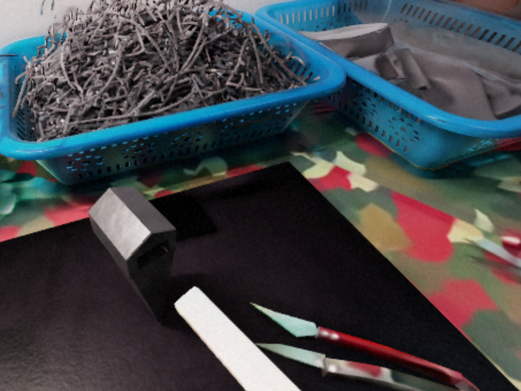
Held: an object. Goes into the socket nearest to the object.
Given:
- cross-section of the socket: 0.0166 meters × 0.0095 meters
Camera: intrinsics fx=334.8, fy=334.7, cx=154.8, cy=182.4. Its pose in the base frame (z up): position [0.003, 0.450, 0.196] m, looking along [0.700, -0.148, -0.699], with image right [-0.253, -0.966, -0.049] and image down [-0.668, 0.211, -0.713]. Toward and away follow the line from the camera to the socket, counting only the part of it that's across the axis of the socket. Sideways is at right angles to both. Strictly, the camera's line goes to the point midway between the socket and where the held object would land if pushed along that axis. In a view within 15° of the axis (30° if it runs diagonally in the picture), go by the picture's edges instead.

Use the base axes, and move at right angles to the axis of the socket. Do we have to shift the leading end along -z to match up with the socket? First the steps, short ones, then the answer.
Move right ≈ 1.6 mm, along [0.35, -0.88, 0.32]
Move farther from the camera ≈ -4.6 mm, along [0.12, -0.30, -0.95]
z: 1.6 × 0.32 + -4.6 × -0.95 = 4.9 mm
Answer: No

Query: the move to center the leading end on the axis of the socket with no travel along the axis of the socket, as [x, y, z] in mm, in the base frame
[0.0, 0.0, 4.8]

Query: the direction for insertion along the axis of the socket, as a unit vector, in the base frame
[0.93, 0.37, 0.00]

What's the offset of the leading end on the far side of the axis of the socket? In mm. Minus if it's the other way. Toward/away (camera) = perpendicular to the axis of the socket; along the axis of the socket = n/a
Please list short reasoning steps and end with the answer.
Leading end at [185, 296], socket at [153, 254]
Gap along the axis ≈ 21.1 mm
Pushed straight in, it lands at [154, 260]
Its miss has a component of 5.0 px farther from the camera
Scale that way ≈ 1.09 px/mm
Offset = 5.0 / 1.09 = 4.6 mm
Answer: 4.6

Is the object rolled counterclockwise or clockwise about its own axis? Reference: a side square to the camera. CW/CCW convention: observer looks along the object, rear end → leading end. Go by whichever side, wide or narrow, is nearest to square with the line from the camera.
Clockwise

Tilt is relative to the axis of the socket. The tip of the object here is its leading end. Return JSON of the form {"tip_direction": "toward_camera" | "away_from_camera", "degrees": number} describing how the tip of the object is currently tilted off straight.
{"tip_direction": "away_from_camera", "degrees": 9}
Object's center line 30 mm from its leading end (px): [240, 356]
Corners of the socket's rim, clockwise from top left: [136, 258], [168, 238], [169, 250], [138, 271]
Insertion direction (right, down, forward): [-0.59, -0.54, 0.60]
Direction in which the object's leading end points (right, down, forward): [-0.56, -0.43, 0.71]
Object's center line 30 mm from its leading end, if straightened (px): [240, 361]
